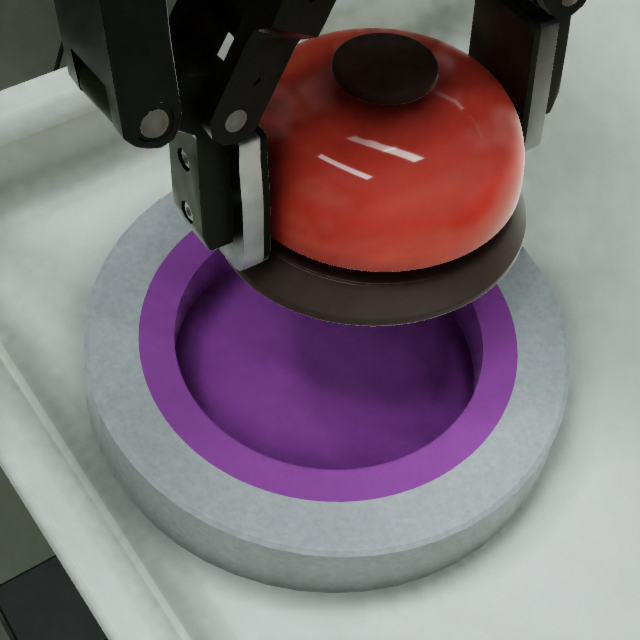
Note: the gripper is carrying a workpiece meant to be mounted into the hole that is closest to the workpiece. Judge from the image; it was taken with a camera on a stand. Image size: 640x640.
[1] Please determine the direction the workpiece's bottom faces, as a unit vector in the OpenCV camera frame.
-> [-0.04, 0.68, 0.74]
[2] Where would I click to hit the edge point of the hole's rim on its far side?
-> (352, 218)
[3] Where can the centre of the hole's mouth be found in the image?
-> (329, 337)
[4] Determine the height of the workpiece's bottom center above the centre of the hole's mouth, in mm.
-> 28.1
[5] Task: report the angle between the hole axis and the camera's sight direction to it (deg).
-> 35
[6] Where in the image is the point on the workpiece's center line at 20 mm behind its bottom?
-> (374, 150)
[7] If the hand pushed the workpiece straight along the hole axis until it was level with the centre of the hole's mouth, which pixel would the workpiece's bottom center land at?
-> (354, 288)
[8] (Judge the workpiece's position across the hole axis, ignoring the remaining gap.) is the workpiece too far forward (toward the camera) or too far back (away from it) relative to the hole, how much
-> too far back, 15.5 mm
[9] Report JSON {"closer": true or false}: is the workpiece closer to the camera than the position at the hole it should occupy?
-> {"closer": false}
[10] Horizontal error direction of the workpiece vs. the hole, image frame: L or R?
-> R
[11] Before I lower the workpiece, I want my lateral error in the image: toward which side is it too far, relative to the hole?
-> The right.
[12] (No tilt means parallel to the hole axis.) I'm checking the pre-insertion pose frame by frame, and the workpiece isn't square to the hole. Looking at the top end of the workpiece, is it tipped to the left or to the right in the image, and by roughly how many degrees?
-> To the left, about 4°
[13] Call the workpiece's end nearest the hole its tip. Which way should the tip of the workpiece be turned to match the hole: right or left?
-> Left
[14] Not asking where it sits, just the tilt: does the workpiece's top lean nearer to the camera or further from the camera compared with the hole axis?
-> further
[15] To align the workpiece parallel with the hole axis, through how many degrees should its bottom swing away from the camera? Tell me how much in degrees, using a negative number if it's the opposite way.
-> +7
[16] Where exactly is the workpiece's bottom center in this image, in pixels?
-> (368, 215)
